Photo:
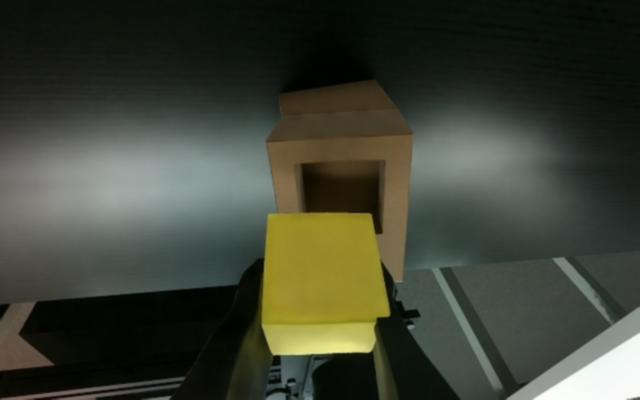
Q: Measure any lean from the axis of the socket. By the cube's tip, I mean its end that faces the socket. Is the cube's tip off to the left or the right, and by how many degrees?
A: The left, 5°
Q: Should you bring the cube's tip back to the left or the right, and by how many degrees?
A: The right, 5°
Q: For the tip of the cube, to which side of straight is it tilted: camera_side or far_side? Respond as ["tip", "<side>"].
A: ["tip", "camera_side"]
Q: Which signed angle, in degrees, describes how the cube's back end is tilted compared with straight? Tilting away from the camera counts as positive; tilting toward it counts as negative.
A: +22°
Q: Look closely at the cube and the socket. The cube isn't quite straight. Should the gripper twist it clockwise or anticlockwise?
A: anticlockwise
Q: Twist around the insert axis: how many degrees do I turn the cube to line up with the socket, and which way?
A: 6°, counterclockwise
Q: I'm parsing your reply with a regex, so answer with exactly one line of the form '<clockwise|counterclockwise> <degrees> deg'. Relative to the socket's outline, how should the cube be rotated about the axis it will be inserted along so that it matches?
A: counterclockwise 6 deg
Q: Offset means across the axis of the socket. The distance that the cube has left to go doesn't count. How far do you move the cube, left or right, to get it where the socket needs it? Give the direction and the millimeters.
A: 7.8 mm right
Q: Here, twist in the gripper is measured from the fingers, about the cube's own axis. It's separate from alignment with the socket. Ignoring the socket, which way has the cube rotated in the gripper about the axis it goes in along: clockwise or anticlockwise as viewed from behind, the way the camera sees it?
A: clockwise
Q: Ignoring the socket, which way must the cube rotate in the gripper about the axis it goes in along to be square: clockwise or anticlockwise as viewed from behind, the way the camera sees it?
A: anticlockwise
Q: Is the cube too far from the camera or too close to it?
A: Too far from the camera, by 1.0 mm.
